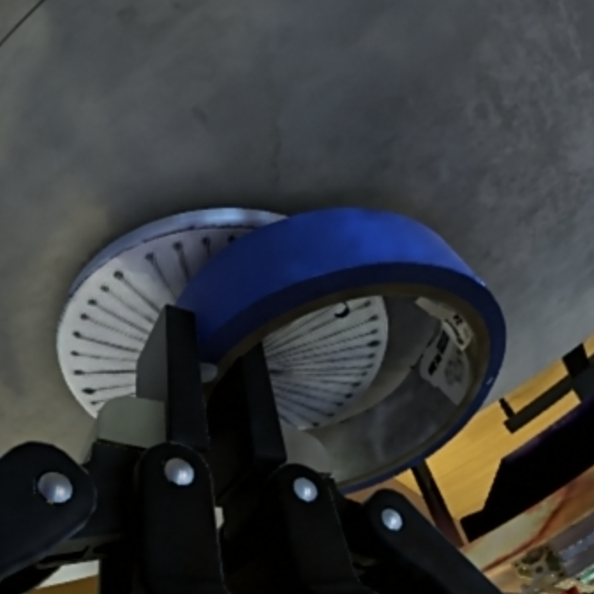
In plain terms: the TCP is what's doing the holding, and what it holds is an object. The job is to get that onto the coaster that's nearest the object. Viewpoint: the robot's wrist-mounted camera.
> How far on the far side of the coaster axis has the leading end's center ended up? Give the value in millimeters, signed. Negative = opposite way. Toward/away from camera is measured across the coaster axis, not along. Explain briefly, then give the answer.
Leading end at (321, 350), coaster at (225, 368)
Gap along the axis ≈ 3.8 mm
Pushed straight on, it lands at (318, 342)
Its miss has a component of 7.6 px nearer to the camera
Scale that way ≈ 2.27 px/mm
Offset = 7.6 / 2.27 = 3.3 mm
Answer: -3.3
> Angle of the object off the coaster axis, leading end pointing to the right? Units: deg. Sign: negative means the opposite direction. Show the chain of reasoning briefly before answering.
Leading end at (321, 350)
20 mm back along its center line: (341, 400)
If it were straight, that would be at (337, 401)
The difference has a component of 4.3 px to the right
At about 3.72 px/mm, that's 4.3 / 3.72 = 1.2 mm
Its back end leans asin(1.2 / 20) = 3° that way, so its leading end points to the left
Answer: -3
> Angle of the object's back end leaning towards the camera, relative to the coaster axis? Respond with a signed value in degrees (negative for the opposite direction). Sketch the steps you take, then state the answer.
If it were straight, the object would be seen about 47° from end-on
It's seen about 47° from end-on
Its back end leans 47 - 47 = 0°
Answer: 0
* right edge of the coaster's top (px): (389, 333)
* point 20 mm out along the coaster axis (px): (230, 419)
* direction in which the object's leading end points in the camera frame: [-0.17, -0.50, 0.85]
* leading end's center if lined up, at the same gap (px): (226, 377)
